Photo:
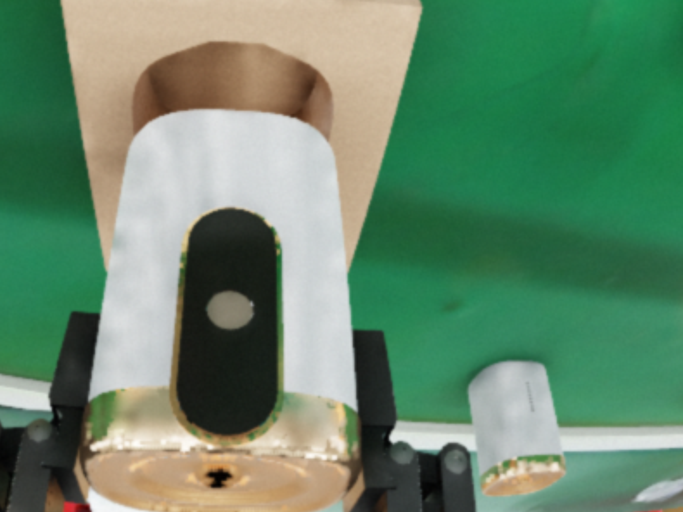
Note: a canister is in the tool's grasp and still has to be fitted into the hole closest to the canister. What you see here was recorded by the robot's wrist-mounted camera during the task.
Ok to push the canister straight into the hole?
Yes. It's lined up and straight, so push it straight in.

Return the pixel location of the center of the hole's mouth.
x=231, y=131

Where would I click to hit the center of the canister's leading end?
x=229, y=181

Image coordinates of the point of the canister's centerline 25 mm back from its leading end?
x=227, y=267

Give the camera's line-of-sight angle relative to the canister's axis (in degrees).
48.3

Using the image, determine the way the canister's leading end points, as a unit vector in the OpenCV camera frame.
[0.06, -0.79, 0.61]

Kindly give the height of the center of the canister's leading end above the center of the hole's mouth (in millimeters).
18

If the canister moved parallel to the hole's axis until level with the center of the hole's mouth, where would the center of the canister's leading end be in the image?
x=231, y=131

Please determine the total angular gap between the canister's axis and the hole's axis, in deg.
1.8
